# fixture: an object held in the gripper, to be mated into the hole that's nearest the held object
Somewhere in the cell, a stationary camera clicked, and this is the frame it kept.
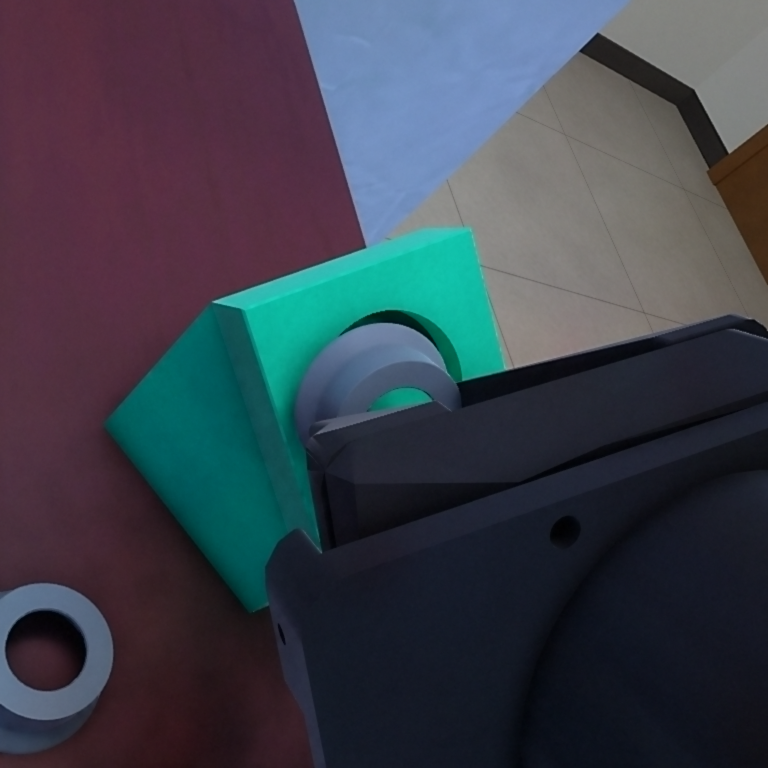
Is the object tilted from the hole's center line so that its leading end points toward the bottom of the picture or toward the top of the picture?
Up
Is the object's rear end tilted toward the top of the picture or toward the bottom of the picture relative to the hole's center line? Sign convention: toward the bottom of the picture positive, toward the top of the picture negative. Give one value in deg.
12
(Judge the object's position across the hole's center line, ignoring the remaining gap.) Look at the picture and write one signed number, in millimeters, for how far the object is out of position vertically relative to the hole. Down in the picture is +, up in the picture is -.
+3.8 mm
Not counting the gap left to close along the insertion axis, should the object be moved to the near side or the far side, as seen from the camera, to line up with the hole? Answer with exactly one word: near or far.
far
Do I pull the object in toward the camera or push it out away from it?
Push it out away from the camera, 7.0 mm.
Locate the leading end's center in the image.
(373, 401)
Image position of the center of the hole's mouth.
(392, 391)
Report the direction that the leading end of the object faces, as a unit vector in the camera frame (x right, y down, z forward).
[-0.40, -0.36, 0.84]
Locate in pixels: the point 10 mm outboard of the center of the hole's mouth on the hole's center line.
(411, 397)
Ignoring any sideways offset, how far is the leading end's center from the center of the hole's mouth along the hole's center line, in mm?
6.3 mm
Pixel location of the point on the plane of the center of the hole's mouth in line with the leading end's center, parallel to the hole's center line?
(361, 397)
